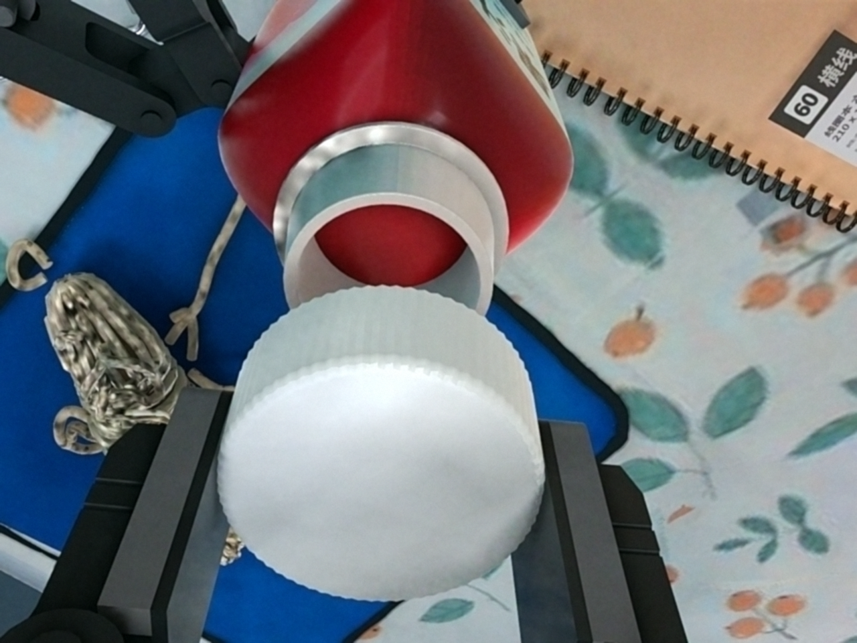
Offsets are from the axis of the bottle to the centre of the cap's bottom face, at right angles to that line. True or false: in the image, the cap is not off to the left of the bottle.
True

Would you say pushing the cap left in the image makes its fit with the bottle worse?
No

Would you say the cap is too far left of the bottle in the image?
No

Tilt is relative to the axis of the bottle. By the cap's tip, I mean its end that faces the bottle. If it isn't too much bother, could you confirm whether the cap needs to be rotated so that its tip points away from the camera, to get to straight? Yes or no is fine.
No

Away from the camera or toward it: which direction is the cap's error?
Away from the camera.

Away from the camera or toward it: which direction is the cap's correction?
Toward the camera.
